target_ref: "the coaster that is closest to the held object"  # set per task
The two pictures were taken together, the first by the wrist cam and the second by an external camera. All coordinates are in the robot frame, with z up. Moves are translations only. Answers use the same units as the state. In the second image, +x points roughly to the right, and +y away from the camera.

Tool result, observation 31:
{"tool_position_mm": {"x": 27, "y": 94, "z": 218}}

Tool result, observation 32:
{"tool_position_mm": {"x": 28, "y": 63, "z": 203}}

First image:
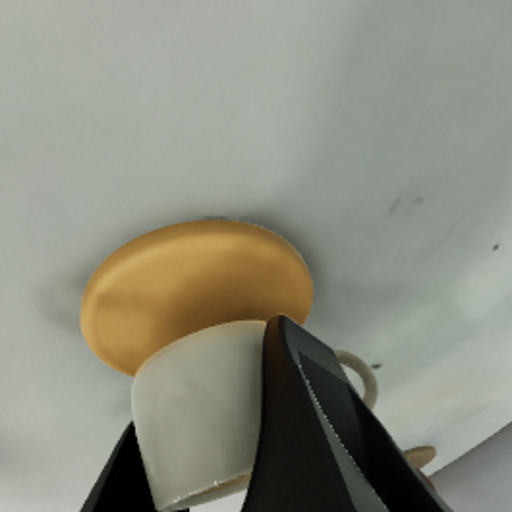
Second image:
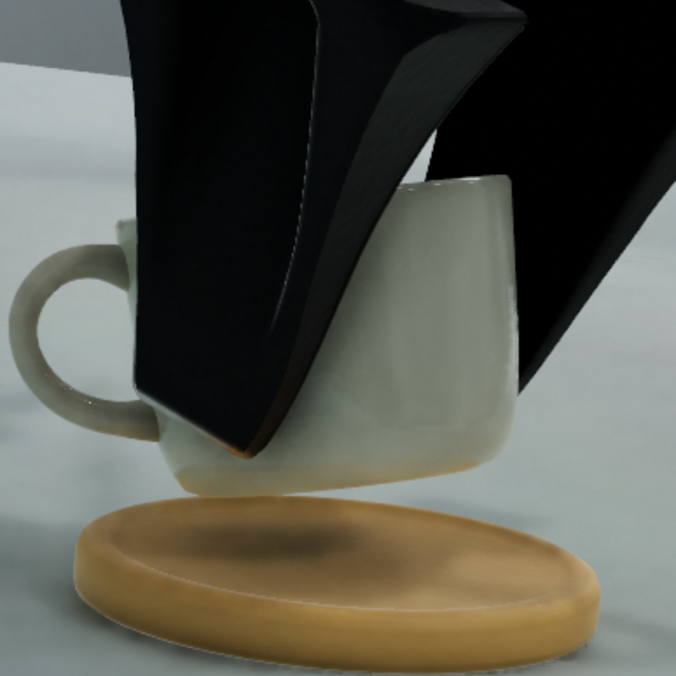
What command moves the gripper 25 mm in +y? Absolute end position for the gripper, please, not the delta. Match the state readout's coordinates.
{"x": 28, "y": 88, "z": 203}
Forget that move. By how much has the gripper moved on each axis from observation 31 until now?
{"x": 1, "y": -31, "z": -15}
